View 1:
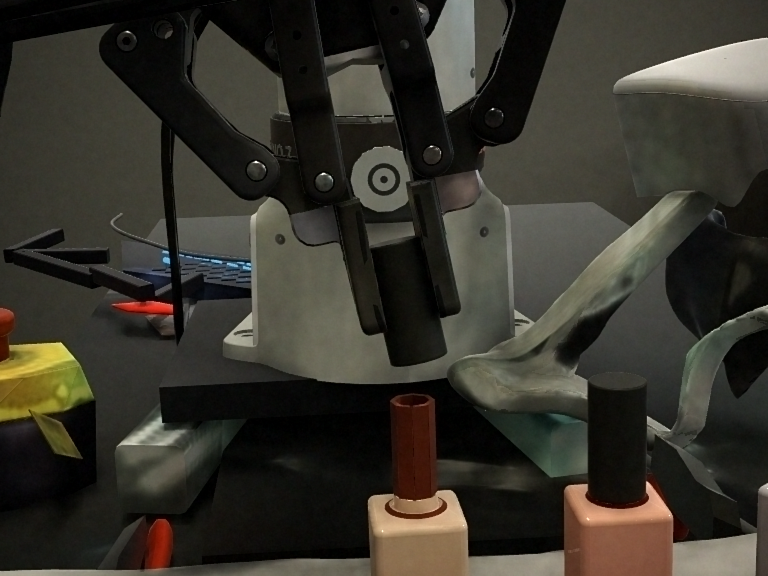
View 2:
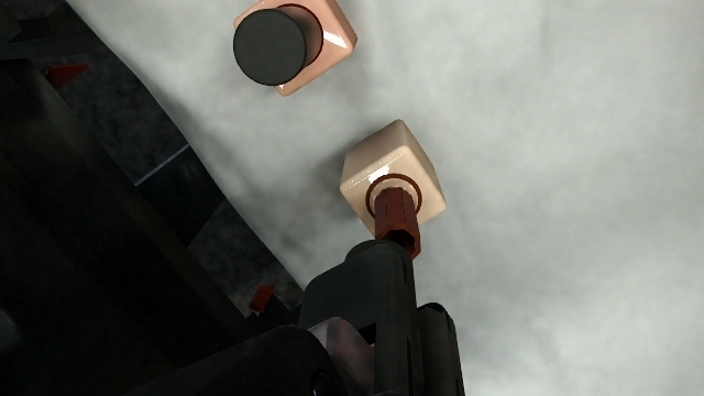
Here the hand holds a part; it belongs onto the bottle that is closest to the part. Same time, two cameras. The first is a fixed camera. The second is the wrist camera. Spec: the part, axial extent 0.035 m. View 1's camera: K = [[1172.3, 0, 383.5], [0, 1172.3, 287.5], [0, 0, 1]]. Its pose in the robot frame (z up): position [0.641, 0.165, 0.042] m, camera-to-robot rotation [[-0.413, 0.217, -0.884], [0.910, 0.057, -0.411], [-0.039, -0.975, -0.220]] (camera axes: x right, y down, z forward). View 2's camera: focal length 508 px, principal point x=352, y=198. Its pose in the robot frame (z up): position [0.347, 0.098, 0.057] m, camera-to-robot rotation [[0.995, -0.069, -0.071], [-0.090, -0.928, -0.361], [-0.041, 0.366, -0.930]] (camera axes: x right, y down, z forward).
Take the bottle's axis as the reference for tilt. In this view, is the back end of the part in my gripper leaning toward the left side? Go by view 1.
Yes
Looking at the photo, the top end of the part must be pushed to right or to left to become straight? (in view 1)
right
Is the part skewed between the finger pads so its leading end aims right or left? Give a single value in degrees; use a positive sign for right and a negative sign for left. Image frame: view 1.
0
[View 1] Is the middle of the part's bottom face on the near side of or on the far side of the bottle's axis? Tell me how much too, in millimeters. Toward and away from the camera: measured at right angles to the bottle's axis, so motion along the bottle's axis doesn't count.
4.7 mm to the far side
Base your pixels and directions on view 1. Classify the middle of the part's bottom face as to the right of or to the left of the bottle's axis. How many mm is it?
2.4 mm right
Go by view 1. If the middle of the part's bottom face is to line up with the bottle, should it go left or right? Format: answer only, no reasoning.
left
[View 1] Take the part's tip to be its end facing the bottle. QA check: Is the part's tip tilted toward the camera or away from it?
The tip is tilted 6° toward the camera.
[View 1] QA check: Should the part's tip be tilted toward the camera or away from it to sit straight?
The tip should be tilted 6° away from the camera.
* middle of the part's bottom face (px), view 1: x=419, y=358
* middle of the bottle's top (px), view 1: x=412, y=400
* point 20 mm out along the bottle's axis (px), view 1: x=409, y=332
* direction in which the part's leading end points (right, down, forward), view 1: [0.22, 0.97, 0.11]
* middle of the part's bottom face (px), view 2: x=378, y=265
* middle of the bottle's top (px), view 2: x=398, y=245
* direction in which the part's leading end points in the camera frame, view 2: [0.04, -0.56, 0.83]
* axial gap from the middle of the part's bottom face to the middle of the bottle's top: 10.9 mm
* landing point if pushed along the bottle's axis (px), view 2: x=378, y=245
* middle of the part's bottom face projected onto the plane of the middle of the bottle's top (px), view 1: x=420, y=394
